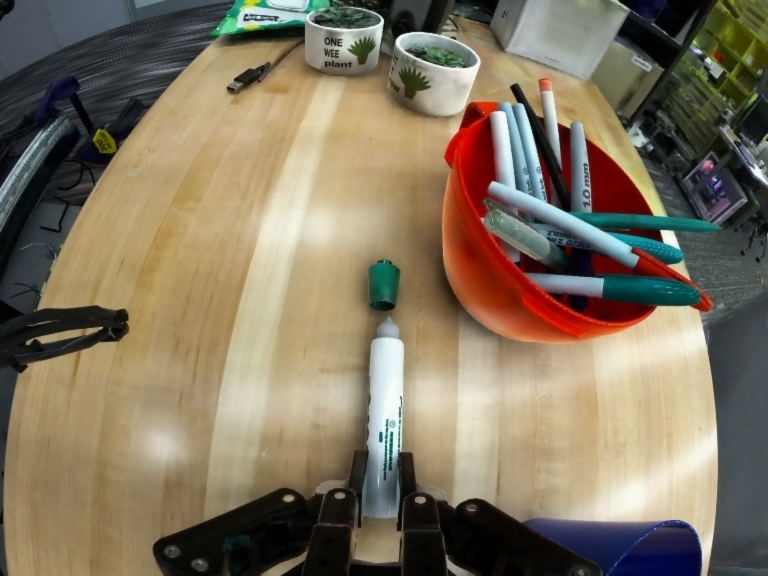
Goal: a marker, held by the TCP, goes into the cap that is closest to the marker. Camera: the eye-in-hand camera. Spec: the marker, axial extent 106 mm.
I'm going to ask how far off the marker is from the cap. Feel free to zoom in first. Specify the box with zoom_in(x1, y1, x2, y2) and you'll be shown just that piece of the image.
zoom_in(320, 280, 430, 390)
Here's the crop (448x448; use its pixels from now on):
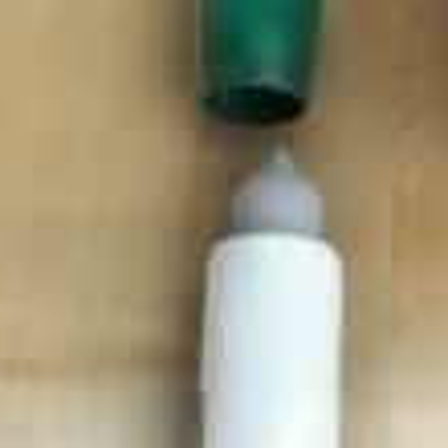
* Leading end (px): [279, 145]
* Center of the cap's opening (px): [254, 105]
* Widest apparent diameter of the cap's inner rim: 102 px
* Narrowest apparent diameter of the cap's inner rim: 39 px
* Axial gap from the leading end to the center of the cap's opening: 6 mm
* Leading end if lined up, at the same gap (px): [252, 144]
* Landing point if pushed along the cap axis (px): [280, 106]
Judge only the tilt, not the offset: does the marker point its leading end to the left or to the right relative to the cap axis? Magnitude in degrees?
0 degrees
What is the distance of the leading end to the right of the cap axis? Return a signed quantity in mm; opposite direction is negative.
4
